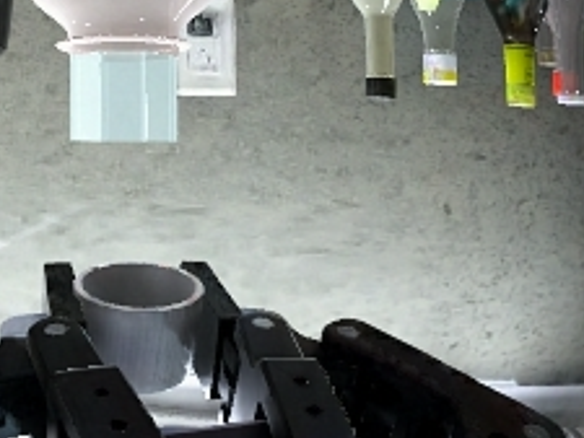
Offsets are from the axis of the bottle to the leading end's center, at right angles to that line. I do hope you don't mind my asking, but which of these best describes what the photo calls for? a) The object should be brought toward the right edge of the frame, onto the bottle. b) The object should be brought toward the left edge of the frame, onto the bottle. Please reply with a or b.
b

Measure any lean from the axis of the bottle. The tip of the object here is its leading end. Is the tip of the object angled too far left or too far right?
Too far right

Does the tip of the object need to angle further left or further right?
Further left

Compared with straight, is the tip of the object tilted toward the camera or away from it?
The tip is tilted 9° toward the camera.
